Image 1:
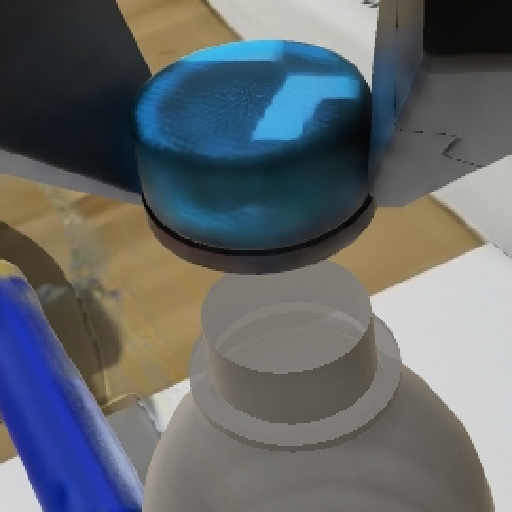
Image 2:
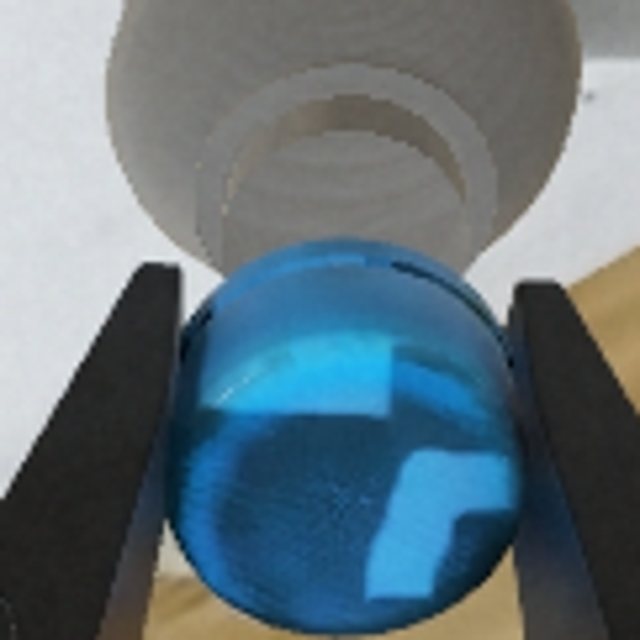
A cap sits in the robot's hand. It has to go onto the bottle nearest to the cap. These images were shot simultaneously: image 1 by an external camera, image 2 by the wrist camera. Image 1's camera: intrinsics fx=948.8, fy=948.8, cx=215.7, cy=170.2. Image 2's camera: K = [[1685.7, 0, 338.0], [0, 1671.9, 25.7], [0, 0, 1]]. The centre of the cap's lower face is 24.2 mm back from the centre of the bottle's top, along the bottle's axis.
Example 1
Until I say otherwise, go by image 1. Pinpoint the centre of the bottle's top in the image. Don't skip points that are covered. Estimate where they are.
(285, 308)
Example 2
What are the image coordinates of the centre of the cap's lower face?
(260, 194)
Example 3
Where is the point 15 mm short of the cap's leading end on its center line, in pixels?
(250, 102)
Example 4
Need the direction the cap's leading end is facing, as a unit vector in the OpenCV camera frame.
[0.12, 0.80, 0.59]
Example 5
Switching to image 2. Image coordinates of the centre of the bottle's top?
(345, 243)
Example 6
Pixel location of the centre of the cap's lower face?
(342, 390)
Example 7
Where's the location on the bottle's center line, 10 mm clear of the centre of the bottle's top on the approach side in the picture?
(350, 289)
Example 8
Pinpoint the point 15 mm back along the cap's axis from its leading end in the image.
(349, 490)
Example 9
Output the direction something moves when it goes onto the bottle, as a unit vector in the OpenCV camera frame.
[-0.04, -0.35, 0.94]
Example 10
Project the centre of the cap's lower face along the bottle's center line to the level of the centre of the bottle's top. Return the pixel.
(331, 265)
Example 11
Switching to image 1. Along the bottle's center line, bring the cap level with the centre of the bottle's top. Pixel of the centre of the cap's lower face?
(274, 321)
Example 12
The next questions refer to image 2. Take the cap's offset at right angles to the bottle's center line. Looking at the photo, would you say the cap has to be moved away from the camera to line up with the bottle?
No
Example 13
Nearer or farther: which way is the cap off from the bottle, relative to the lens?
Farther
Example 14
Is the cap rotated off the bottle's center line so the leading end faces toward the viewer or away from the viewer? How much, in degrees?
toward, 0.7 degrees
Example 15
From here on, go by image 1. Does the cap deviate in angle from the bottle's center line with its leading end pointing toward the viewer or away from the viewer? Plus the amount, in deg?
away, 0.7 degrees
